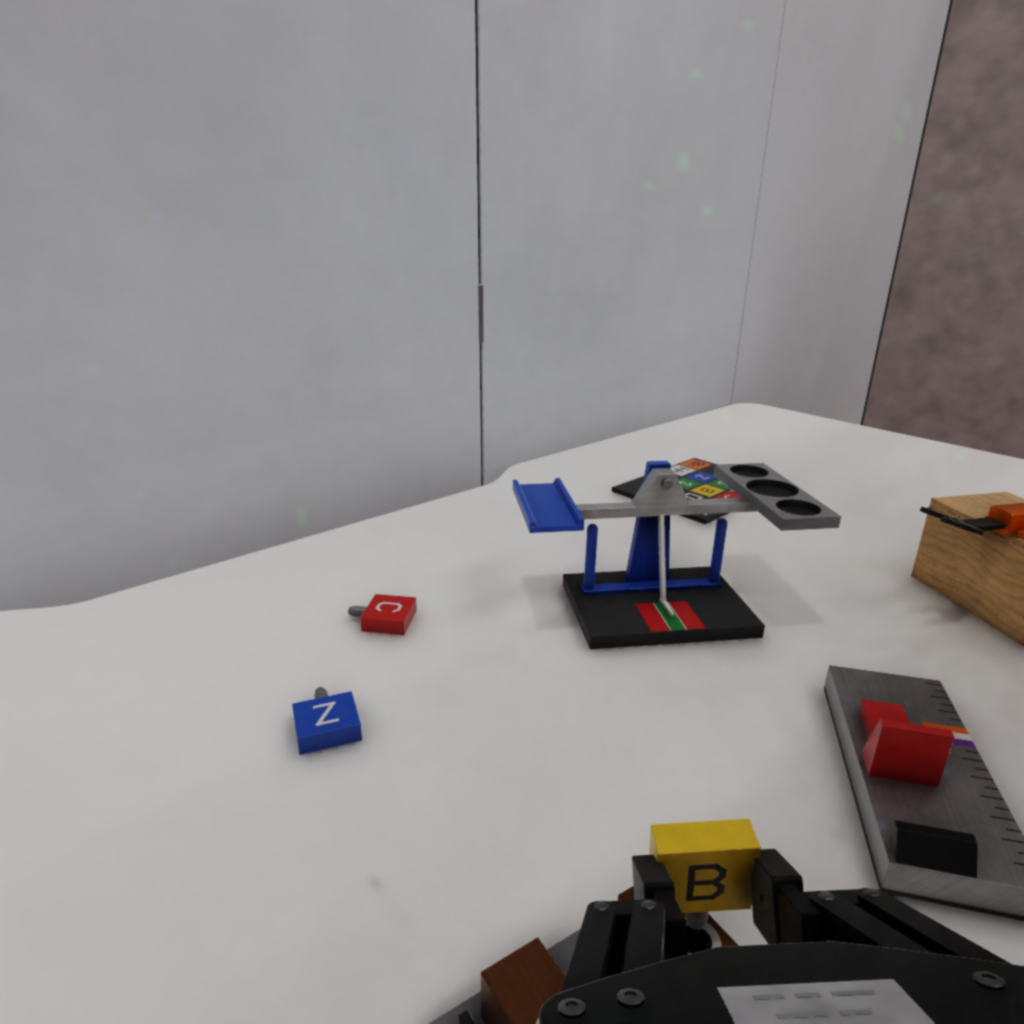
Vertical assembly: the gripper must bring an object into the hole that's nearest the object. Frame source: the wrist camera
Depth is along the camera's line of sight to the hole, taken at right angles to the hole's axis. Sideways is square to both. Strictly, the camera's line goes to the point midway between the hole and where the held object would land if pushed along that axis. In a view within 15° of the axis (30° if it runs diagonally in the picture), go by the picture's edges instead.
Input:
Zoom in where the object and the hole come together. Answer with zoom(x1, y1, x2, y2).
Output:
zoom(650, 850, 800, 1000)
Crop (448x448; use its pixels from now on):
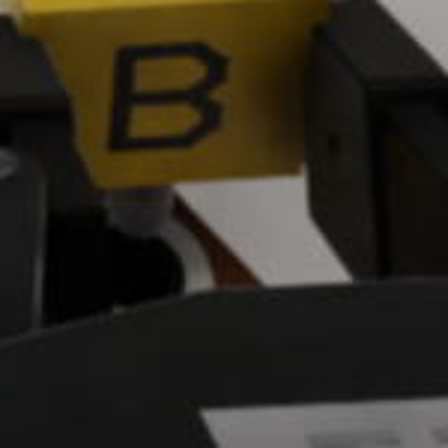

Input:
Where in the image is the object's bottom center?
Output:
(136, 217)

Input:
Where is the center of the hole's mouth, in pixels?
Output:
(135, 268)

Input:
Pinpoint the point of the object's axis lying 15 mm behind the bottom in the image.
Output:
(147, 110)

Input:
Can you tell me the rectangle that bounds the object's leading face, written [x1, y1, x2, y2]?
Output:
[108, 190, 165, 244]

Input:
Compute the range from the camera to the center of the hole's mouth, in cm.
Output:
23.1 cm

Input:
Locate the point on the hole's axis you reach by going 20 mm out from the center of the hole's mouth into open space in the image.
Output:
(161, 113)

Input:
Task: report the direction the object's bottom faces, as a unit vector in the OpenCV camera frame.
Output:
[0.05, 0.90, 0.44]

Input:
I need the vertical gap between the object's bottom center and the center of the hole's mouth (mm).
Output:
2.1

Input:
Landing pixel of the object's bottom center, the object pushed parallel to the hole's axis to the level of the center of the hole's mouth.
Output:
(134, 233)

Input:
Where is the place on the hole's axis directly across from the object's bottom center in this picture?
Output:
(138, 252)

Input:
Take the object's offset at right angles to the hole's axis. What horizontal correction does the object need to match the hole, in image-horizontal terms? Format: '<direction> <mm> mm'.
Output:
right 0.7 mm

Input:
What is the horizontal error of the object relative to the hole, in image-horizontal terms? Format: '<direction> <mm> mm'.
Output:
left 0.7 mm

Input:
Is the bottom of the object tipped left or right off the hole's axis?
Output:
right

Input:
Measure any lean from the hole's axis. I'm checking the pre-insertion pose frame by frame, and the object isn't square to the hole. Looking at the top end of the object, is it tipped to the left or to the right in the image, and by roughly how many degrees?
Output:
To the left, about 2°

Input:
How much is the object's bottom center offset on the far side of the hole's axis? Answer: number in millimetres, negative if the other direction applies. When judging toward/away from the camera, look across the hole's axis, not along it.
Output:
3.5

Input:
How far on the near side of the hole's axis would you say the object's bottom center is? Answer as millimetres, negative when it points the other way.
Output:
-3.5

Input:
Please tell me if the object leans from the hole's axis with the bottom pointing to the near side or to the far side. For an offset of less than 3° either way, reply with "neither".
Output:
far side
